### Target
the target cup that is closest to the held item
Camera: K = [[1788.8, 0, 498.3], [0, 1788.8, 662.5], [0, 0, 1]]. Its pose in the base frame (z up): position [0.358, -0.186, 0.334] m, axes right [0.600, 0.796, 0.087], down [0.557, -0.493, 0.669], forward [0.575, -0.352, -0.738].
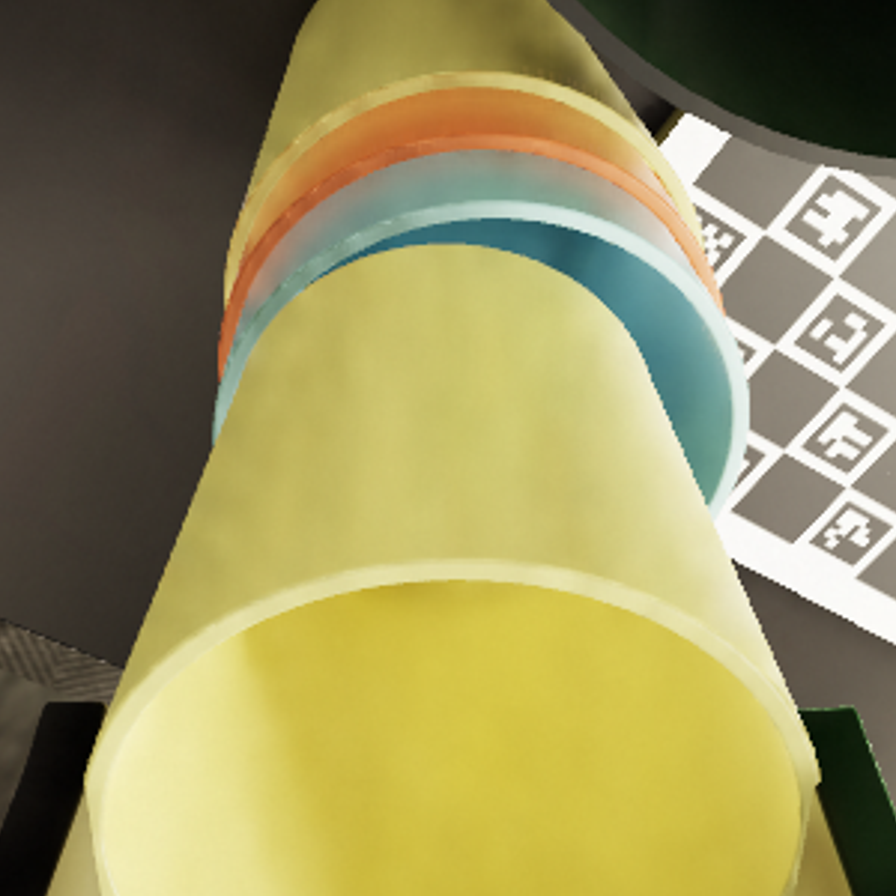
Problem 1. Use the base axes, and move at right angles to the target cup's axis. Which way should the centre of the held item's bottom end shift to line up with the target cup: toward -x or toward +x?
+x
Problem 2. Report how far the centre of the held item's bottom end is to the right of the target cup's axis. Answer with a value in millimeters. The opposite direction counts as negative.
-5.0
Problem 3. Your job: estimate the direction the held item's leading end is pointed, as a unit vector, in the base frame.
[0.04, 0.03, -1.00]
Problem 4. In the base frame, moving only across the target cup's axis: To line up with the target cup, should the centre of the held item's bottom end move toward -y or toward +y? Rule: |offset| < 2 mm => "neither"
neither
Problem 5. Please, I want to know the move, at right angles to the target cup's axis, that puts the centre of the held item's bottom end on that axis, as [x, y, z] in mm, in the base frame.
[10.4, -0.5, 0.0]
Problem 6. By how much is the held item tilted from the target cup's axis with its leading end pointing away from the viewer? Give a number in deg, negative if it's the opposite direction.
1.1
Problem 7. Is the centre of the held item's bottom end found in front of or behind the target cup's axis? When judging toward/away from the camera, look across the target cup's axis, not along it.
in front
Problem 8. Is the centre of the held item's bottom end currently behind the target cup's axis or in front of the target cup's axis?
in front
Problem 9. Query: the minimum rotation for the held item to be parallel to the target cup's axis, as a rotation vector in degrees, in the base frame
[-2, 3, 0]
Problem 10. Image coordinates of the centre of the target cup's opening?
(484, 446)
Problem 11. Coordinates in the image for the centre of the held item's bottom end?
(445, 425)
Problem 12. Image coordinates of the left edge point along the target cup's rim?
(234, 478)
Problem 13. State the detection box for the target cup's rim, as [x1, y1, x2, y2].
[230, 217, 730, 635]
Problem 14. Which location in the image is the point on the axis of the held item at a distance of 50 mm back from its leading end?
(450, 662)
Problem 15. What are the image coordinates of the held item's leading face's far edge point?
(467, 584)
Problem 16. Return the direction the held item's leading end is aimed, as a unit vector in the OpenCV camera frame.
[-0.03, -0.66, 0.75]
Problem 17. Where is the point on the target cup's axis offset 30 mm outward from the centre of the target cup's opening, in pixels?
(502, 577)
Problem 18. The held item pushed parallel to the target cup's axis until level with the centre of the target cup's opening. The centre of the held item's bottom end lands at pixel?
(442, 398)
